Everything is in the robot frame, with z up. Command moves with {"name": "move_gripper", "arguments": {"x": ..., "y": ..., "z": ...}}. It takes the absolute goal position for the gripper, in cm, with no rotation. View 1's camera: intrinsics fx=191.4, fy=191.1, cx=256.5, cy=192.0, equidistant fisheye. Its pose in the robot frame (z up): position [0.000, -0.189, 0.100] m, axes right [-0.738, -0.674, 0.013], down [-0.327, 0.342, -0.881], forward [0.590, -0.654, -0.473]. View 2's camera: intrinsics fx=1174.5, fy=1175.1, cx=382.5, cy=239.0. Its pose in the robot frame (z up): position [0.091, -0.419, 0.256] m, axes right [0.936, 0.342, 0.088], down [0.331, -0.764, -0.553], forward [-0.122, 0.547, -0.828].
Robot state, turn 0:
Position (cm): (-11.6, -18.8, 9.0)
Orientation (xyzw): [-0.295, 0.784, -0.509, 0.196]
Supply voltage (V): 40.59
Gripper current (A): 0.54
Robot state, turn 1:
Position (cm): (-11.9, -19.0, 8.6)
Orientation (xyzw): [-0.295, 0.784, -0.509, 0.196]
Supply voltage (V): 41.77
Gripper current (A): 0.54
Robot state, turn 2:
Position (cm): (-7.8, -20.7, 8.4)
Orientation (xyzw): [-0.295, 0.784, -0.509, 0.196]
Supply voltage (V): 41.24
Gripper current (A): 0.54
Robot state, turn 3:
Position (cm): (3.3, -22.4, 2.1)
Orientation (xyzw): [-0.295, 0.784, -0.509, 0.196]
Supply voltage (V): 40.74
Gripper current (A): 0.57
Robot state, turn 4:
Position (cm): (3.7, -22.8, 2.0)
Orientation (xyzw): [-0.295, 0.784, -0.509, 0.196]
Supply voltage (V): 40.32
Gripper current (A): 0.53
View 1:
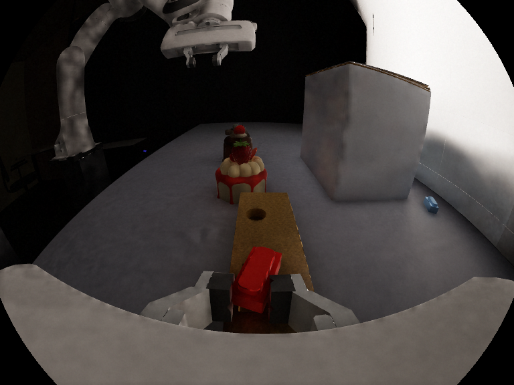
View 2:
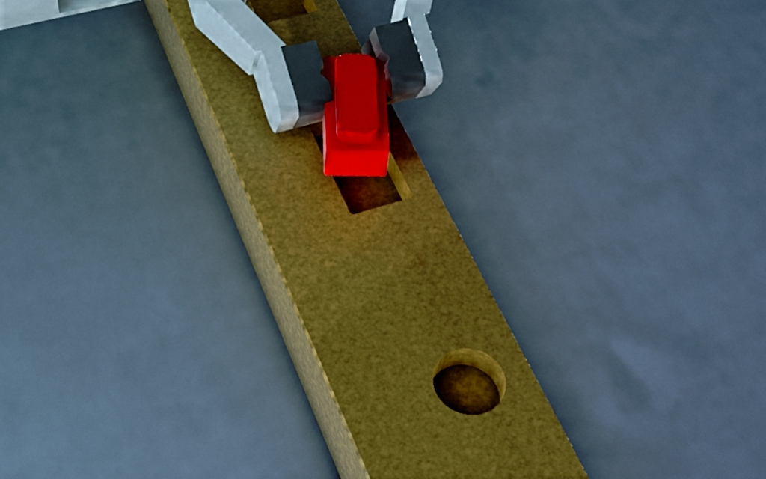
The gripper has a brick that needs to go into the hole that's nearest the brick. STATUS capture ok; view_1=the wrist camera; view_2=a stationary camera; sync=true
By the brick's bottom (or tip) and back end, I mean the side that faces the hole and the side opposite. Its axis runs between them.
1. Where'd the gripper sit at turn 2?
(-7.8, -20.7, 8.4)

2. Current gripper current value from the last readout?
0.53 A

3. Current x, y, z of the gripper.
(3.7, -22.8, 2.0)
